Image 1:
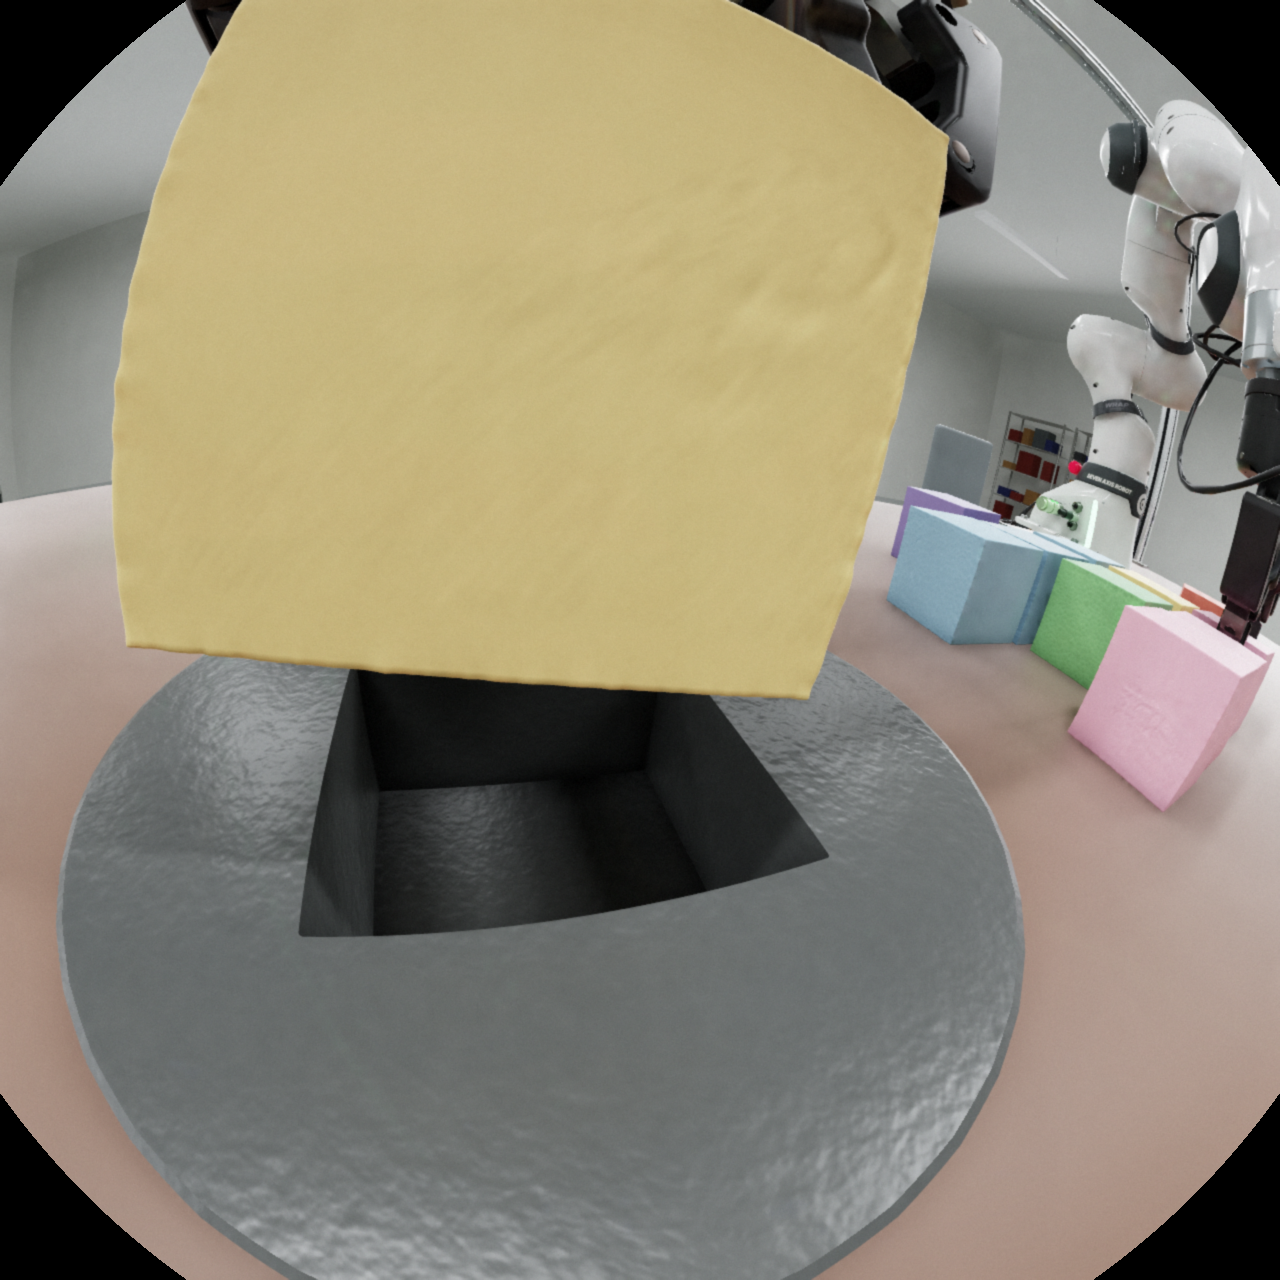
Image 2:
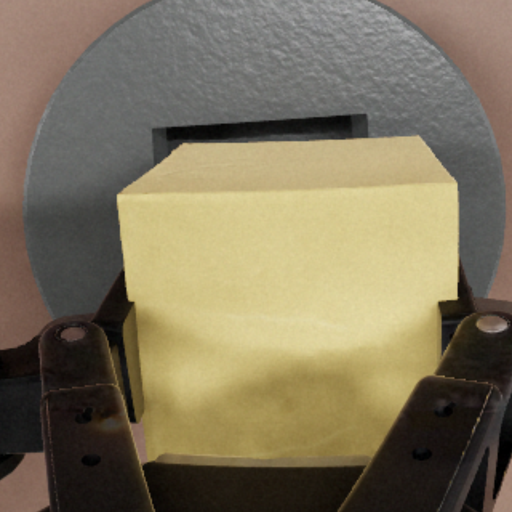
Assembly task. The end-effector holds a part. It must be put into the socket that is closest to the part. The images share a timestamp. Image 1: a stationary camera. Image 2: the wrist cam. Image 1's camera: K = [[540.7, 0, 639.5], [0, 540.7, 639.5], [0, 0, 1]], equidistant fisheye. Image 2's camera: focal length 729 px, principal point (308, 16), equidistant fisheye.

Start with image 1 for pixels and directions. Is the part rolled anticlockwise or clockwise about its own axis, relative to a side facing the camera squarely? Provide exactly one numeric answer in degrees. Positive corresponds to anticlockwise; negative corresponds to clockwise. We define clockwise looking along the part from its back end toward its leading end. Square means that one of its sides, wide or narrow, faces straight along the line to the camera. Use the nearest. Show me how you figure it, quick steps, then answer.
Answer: Across its leading end, its midline runs from (243, 547) to (695, 596)
Square to the camera, that would run from (248, 543) to (700, 601)
So it's rolled about 3° anticlockwise
=> 3
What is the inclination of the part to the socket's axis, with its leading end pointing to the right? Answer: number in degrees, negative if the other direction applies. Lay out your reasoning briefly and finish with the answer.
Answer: Leading end at (474, 569)
50 mm back along its center line: (559, 185)
If it were straight, that would be at (510, 170)
The difference has a component of 50.1 px to the right
At about 8.48 px/mm, that's 50.1 / 8.48 = 5.9 mm
Its back end leans asin(5.9 / 50) = 7° that way, so its leading end points to the left
=> -7
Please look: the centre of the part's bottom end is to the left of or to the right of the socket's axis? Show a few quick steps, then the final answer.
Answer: Leading end at (474, 569), socket at (541, 742)
Gap along the axis ≈ 26.6 mm
Pushed straight in, it lands at (478, 738)
Its miss has a component of 63.0 px to the left
Scale that way ≈ 6.63 px/mm
Offset = 63.0 / 6.63 = 9.5 mm
=> left
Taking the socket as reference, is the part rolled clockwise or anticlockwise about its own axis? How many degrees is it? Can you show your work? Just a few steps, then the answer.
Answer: Across its leading end, its midline runs from (243, 547) to (695, 596)
Matched to the socket, that would run from (241, 548) to (693, 595)
So it's rolled about 1° clockwise
=> clockwise, 1°
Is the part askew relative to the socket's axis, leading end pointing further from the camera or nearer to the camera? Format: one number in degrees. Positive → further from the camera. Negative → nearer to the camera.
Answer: -3
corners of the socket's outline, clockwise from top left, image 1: (355, 651), (667, 640), (834, 858), (297, 936)
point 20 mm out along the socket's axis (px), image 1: (546, 620)
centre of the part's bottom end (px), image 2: (304, 251)
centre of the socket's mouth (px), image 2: (266, 224)
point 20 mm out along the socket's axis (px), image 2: (268, 241)
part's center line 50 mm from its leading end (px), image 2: (293, 328)
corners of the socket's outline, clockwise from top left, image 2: (150, 126), (367, 113), (377, 312), (169, 327)
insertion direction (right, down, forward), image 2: [-0.08, 0.06, 0.99]
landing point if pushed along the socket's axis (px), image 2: (297, 228)
